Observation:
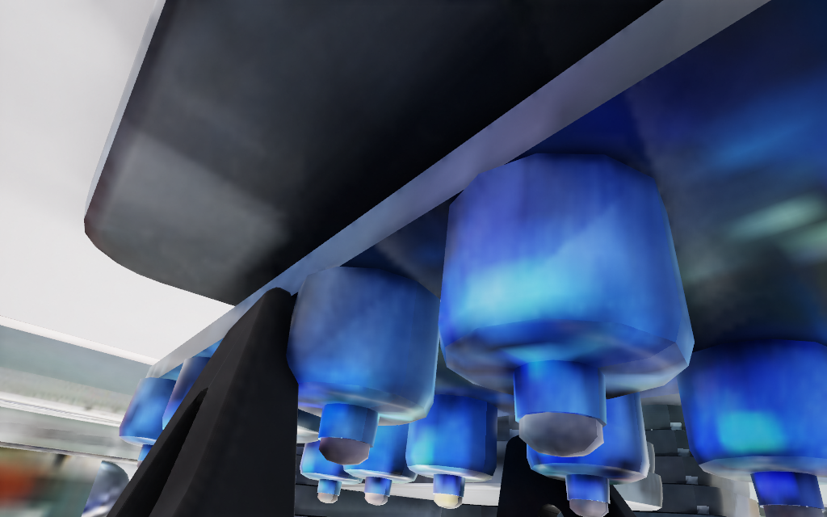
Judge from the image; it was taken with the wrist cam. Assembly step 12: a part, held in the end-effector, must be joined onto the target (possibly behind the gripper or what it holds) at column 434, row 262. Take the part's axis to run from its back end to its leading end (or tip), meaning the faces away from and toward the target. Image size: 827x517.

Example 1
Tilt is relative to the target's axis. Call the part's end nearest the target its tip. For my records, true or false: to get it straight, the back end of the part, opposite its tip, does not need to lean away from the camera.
False

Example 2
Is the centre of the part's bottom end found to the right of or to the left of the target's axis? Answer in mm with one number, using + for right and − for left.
0.6

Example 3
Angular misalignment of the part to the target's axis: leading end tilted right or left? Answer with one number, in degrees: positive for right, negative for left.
2.9

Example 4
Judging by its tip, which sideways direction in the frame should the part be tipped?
Left

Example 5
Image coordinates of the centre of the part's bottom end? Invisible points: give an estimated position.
[434, 337]

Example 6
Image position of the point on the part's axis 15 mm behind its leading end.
[425, 421]

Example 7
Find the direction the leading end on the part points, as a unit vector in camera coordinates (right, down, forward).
[0.12, -0.85, 0.52]

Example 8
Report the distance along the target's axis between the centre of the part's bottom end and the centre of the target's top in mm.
16.2 mm

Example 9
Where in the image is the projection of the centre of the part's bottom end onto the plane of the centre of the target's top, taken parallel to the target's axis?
[437, 261]

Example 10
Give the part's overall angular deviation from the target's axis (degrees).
3.4°
